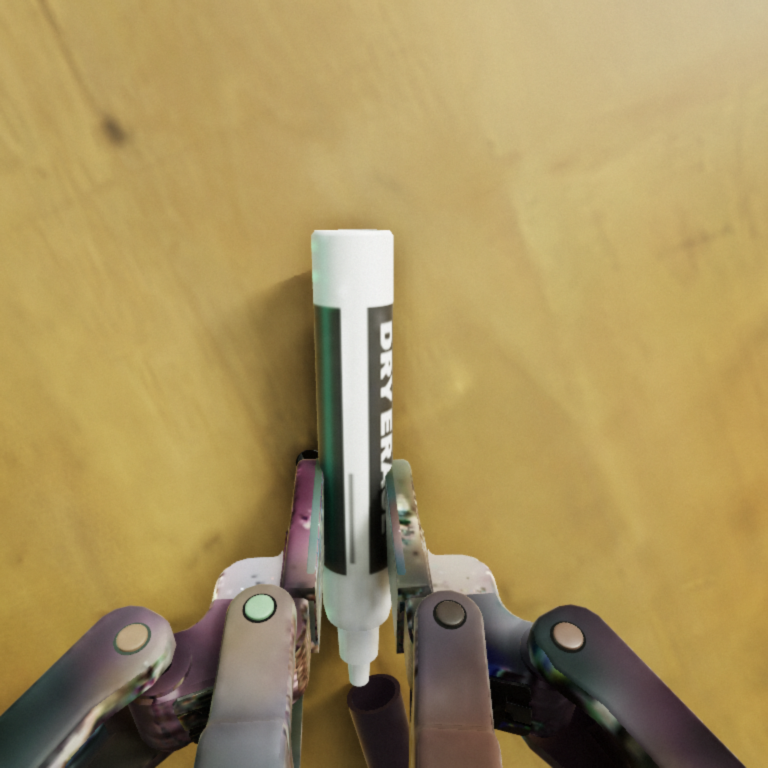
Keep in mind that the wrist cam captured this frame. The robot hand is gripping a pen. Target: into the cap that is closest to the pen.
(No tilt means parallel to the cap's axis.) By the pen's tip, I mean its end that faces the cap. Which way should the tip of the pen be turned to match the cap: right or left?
Right
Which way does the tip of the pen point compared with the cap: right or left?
Left
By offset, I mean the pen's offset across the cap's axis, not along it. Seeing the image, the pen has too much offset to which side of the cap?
The left
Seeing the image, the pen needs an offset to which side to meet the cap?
The right
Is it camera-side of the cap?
Yes.
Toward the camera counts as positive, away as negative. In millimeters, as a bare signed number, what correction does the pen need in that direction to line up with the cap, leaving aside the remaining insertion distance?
-0.6
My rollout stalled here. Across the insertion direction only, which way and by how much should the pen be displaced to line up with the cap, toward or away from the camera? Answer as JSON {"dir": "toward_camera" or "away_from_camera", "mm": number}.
{"dir": "away_from_camera", "mm": 0.6}
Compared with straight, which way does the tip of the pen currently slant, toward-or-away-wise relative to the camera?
Away from the camera
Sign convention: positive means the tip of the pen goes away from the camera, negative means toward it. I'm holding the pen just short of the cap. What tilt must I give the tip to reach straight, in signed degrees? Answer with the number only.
-6
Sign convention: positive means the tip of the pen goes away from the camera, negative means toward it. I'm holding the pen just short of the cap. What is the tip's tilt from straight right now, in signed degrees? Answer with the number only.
6
